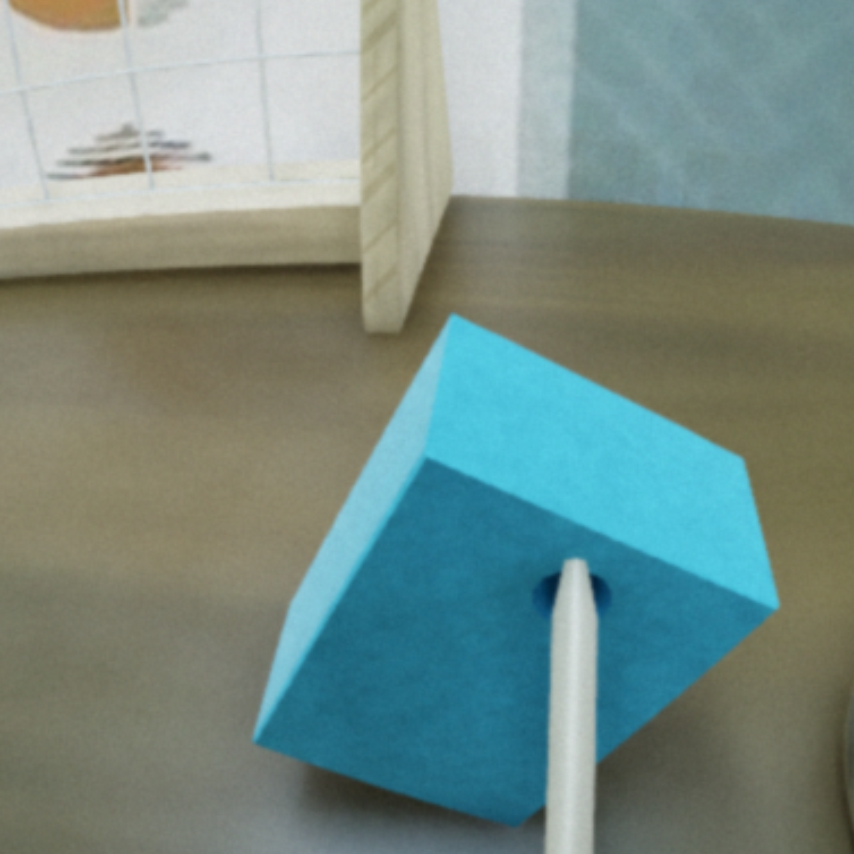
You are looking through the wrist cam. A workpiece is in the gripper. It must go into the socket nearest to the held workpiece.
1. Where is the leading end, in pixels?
(575, 562)
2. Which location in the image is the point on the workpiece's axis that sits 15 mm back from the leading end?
(572, 701)
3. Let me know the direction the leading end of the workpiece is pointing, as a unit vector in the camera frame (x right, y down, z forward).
[0.04, -0.91, 0.41]
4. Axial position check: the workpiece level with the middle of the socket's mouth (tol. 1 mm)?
Yes
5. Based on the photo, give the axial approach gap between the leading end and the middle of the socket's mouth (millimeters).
0.7
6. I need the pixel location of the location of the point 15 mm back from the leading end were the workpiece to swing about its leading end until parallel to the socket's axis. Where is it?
(576, 674)
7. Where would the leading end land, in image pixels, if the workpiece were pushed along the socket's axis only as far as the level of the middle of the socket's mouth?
(575, 557)
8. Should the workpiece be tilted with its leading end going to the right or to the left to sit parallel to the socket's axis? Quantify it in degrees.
2 degrees left
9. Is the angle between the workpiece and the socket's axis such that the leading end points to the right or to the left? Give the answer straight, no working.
Right
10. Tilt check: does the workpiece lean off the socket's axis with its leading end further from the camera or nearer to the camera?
Nearer
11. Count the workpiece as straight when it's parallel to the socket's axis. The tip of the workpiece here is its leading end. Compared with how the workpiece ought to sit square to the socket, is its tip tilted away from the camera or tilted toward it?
Toward it
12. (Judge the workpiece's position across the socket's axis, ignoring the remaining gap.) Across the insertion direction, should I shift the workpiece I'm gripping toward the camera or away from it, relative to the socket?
I should shift it away from the camera.
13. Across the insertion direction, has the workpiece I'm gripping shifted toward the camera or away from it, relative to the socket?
It has shifted toward the camera.
